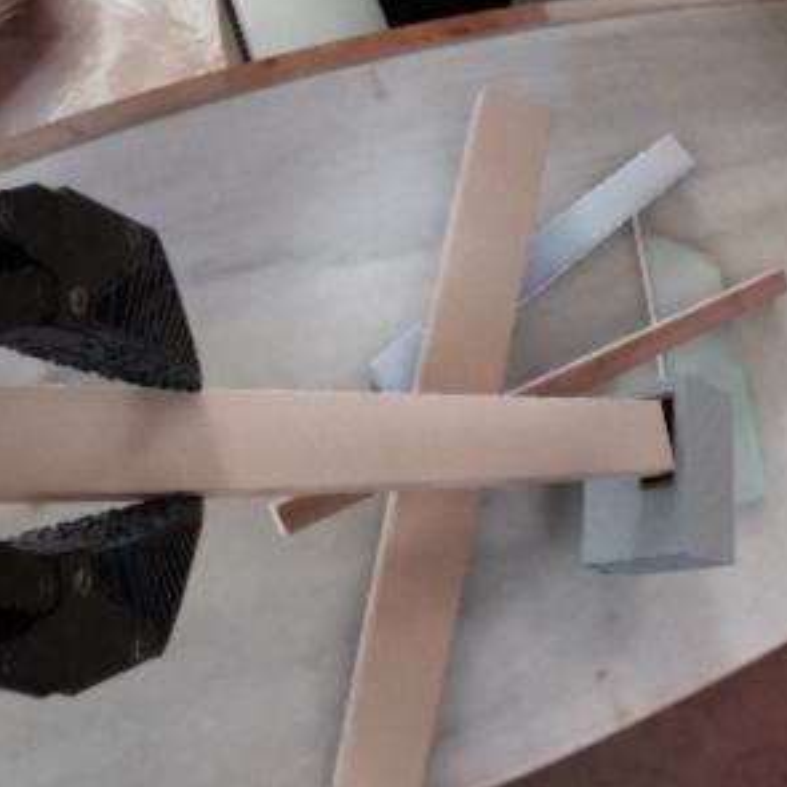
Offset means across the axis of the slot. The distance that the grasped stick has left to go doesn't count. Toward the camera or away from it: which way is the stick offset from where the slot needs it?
Toward
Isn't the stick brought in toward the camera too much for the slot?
Yes
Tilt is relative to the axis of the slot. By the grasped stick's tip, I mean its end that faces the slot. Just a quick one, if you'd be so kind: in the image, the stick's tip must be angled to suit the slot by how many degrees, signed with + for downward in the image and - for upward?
+14°
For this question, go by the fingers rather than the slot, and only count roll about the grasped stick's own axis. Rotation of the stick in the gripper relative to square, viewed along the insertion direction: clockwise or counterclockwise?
Counterclockwise
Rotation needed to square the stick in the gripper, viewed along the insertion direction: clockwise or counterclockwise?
Clockwise
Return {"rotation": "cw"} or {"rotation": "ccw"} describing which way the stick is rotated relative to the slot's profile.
{"rotation": "ccw"}
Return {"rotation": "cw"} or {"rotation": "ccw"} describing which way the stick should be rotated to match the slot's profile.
{"rotation": "cw"}
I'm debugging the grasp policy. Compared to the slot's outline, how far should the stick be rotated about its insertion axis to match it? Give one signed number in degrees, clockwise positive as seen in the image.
5°
